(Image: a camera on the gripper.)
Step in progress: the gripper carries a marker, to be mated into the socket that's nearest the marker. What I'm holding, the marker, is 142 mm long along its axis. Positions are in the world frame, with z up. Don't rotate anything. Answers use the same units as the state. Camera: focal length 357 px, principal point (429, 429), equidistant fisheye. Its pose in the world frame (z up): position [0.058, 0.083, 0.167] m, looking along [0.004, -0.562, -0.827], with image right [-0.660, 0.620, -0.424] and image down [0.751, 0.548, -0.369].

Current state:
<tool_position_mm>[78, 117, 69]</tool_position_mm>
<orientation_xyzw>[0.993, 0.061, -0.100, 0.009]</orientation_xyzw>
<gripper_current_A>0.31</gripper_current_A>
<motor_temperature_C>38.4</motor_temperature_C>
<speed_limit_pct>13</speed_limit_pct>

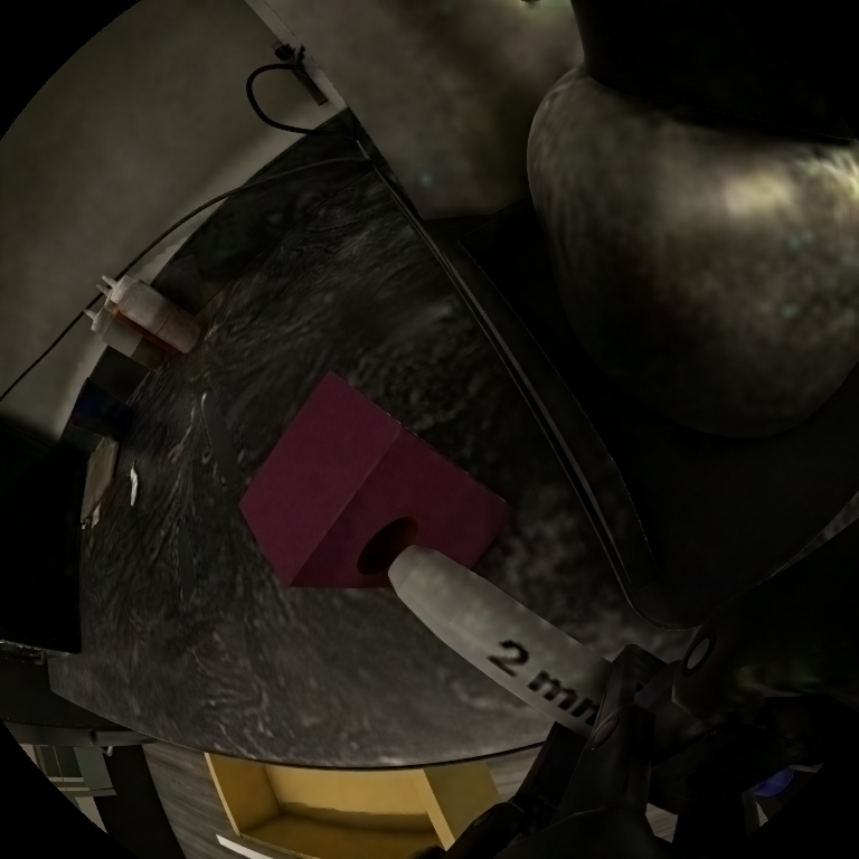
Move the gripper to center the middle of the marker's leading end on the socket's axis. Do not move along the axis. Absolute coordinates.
[79, 117, 66]

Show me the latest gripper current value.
0.31 A
